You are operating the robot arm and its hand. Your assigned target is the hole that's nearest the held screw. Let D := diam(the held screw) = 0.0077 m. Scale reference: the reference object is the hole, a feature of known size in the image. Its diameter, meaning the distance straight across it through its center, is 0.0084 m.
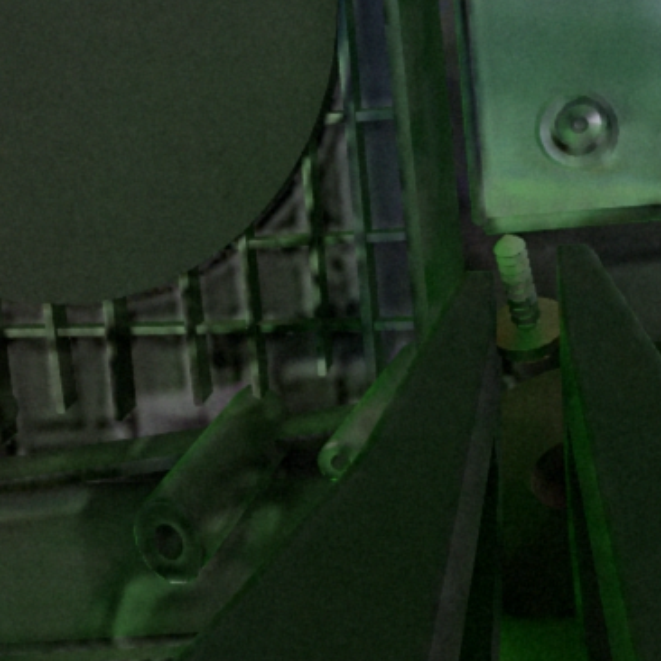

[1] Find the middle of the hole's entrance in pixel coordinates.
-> [571, 472]
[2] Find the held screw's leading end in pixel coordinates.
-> [532, 344]
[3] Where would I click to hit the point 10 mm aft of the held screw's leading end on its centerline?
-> [512, 260]
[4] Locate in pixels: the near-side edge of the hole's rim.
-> [583, 504]
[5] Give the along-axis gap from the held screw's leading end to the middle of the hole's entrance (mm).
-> 13.1
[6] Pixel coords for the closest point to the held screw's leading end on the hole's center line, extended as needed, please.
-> [535, 373]
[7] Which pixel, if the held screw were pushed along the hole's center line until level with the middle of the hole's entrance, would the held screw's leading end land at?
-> [567, 441]
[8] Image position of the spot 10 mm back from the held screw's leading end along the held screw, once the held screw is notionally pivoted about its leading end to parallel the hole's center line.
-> [503, 264]
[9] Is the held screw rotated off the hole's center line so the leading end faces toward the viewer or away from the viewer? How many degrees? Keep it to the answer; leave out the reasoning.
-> 1° toward
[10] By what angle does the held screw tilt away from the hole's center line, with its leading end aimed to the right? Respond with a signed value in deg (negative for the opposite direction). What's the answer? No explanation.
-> -5
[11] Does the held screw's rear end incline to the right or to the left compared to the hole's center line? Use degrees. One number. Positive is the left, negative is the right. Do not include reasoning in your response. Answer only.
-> -5
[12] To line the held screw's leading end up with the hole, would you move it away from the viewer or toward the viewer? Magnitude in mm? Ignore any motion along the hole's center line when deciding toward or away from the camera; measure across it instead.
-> 4.0 mm toward
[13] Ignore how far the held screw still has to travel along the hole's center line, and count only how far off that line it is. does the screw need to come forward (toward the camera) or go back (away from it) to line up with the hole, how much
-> forward, 4.0 mm
